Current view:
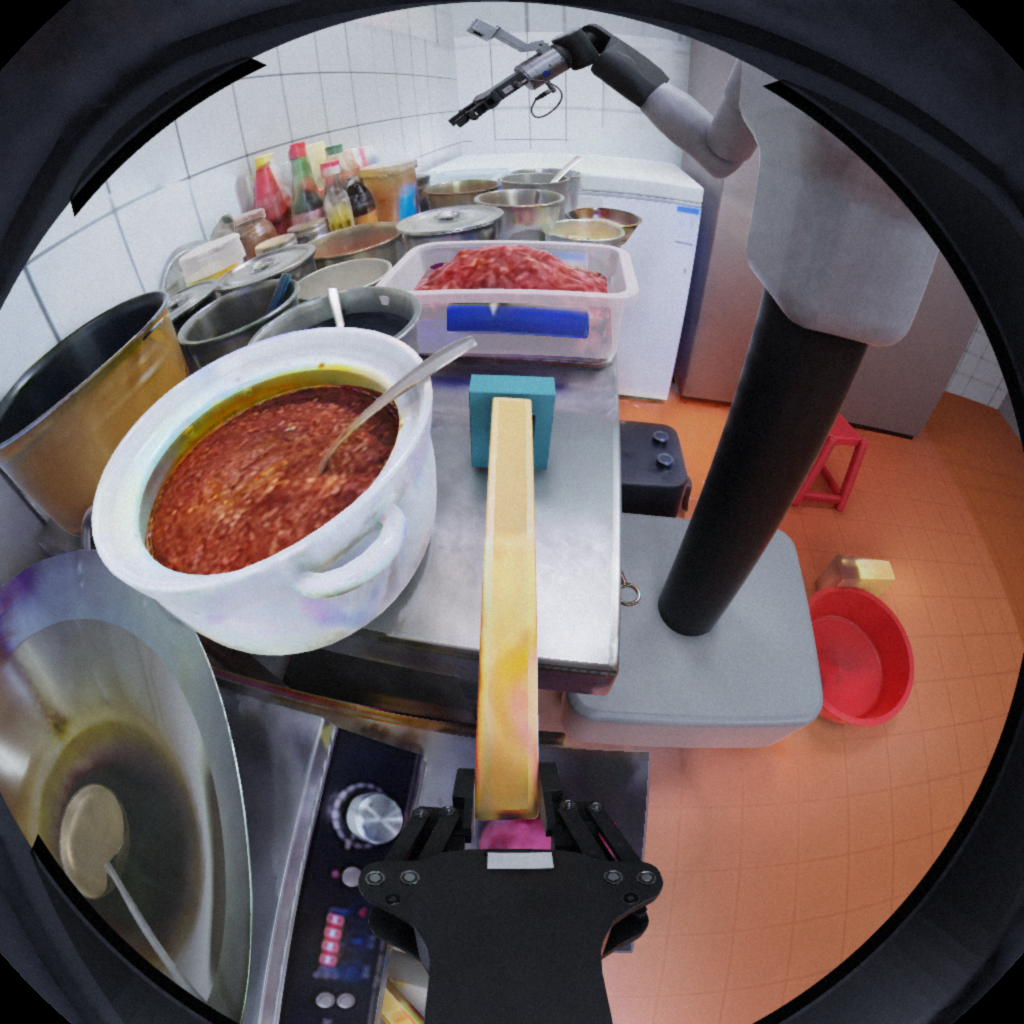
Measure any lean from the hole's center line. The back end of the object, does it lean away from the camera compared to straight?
Yes

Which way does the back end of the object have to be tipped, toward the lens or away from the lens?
Toward the lens

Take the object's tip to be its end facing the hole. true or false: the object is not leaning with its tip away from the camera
true

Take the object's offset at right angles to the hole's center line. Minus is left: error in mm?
-3.2 mm

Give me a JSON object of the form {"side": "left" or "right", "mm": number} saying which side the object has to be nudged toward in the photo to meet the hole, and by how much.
{"side": "right", "mm": 3.2}

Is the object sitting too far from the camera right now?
No

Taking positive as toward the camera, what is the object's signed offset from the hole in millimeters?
+17.4 mm

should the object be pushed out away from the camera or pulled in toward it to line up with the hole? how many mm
pushed out away from the camera, 17.4 mm
